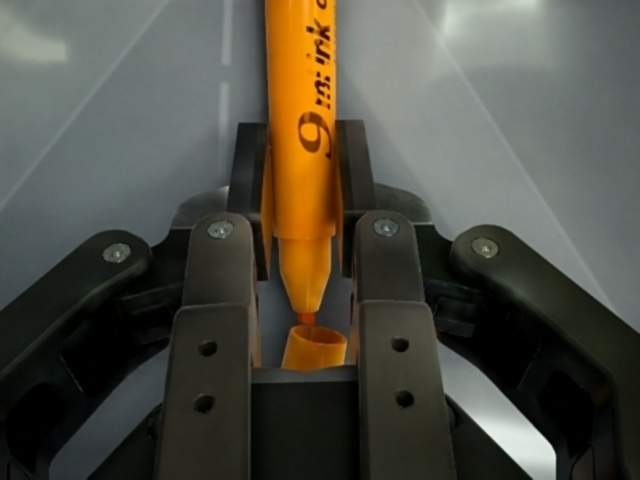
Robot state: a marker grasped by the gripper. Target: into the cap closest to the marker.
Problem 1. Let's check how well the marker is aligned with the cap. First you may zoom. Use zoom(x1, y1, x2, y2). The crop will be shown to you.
zoom(220, 210, 380, 370)
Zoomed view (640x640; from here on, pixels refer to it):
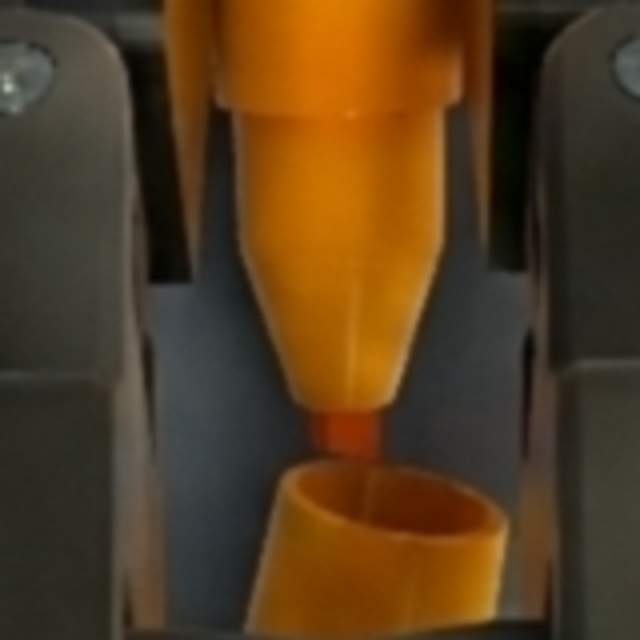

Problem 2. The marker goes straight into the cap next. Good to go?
No. Tilt the marker's back end 11° to the right, pivoting on its leading end. Move the marker 3.3 mm to the right and 2.0 mm nearer to the camera. Then push it straight in.
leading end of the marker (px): (351, 466)
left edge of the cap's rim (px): (296, 480)
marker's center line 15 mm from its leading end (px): (347, 257)
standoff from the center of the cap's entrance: 1.1 mm
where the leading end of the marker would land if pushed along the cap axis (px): (348, 481)
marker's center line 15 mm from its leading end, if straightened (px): (390, 260)
